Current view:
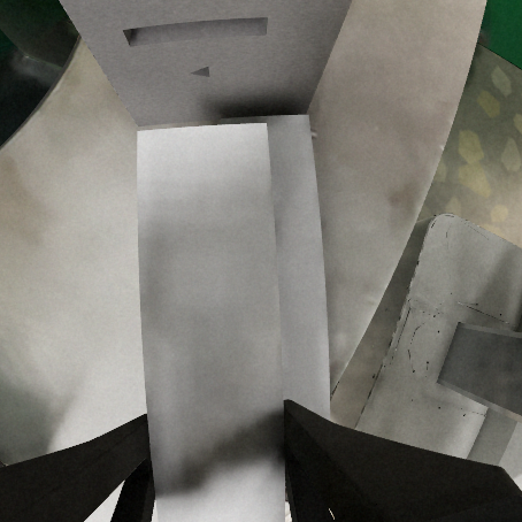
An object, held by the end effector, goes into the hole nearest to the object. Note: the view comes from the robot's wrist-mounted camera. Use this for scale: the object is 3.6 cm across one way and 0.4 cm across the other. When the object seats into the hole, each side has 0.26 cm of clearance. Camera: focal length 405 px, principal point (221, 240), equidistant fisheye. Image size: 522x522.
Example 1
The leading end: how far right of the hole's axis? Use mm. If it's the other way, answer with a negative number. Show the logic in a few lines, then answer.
Leading end at (202, 128), hole at (195, 30)
Gap along the axis ≈ 28.9 mm
Pushed straight in, it lands at (197, 43)
Its miss has a component of 1.5 px right
Scale that way ≈ 3.37 px/mm
Offset = 1.5 / 3.37 = 0.4 mm
=> 0.4
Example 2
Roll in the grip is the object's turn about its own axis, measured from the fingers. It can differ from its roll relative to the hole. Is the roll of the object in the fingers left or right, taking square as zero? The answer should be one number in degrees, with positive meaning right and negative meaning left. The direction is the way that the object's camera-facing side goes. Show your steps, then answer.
Across its leading end, its midline runs from (139, 133) to (266, 125)
Square in the fingers, that would run from (139, 134) to (266, 125)
So it's rolled about 1° right
=> 1
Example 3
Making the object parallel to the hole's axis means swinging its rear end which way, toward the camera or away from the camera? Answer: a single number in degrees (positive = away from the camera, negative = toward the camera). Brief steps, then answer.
If it were straight, the object would be seen about 68° from end-on
It's seen about 67° from end-on
Its rear end leans 68 - 67 = 1° toward the camera, so its leading end points away from the camera
=> 1
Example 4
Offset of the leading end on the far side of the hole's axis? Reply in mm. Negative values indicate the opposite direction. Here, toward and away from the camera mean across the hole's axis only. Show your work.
Leading end at (202, 128), hole at (195, 30)
Gap along the axis ≈ 28.9 mm
Pushed straight in, it lands at (197, 43)
Its miss has a component of 13.2 px away from the camera
Scale that way ≈ 1.83 px/mm
Offset = 13.2 / 1.83 = 7.2 mm
=> 7.2
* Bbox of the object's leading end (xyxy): [137, 122, 266, 136]
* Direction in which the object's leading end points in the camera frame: [-0.05, -0.99, 0.12]
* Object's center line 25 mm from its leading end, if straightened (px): (206, 216)
